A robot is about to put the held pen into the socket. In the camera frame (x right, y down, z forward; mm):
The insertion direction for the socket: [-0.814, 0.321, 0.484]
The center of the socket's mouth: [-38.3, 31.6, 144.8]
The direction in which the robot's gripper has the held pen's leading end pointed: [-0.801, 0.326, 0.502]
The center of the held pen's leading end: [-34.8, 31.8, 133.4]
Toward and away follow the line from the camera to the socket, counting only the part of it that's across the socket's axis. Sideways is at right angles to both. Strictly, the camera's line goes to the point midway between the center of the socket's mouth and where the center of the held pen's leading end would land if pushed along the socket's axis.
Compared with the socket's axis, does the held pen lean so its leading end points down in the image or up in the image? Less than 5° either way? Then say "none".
none
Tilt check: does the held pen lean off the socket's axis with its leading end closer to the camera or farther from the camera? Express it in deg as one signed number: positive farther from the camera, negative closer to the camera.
1
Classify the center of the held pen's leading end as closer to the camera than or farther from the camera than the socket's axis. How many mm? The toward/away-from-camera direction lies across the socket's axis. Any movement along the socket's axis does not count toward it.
8.1 mm closer
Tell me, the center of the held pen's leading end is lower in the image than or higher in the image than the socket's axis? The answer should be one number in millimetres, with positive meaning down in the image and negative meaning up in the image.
2.8
